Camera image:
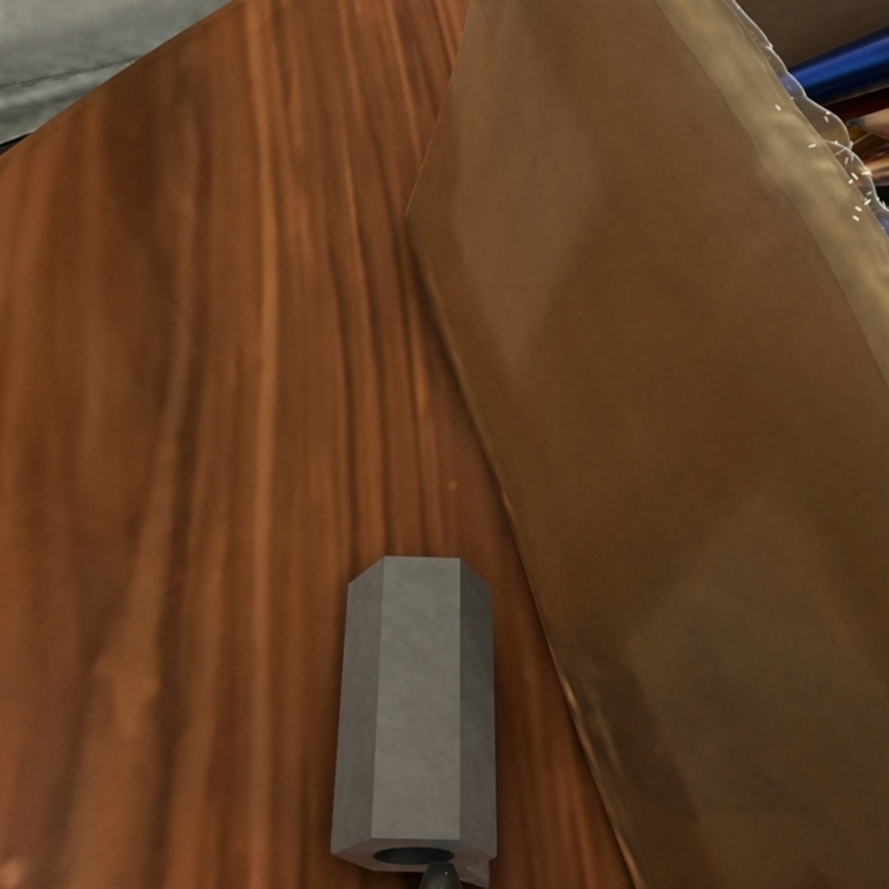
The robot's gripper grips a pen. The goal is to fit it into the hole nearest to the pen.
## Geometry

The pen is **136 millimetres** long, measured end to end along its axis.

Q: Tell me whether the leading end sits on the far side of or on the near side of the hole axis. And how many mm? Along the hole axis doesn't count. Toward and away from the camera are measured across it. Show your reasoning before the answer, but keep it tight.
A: Leading end at (441, 862), hole at (413, 856)
Gap along the axis ≈ 1.2 mm
Pushed straight in, it lands at (441, 853)
Its miss has a component of 2.7 px to the near side
Scale that way ≈ 1.62 px/mm
Offset = 2.7 / 1.62 = 1.7 mm
Answer: near side, 1.7 mm
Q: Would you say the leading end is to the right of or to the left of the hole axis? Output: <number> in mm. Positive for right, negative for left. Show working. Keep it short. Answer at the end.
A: Leading end at (441, 862), hole at (413, 856)
Gap along the axis ≈ 1.2 mm
Pushed straight in, it lands at (441, 853)
Its miss has a component of 27.7 px right
Scale that way ≈ 6.98 px/mm
Offset = 27.7 / 6.98 = 4.0 mm
Answer: +4.0
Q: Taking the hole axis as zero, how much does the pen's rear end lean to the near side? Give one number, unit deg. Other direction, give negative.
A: -14
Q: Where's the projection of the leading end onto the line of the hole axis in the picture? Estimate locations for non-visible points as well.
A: (413, 864)
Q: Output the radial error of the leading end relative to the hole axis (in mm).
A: 4.3 mm
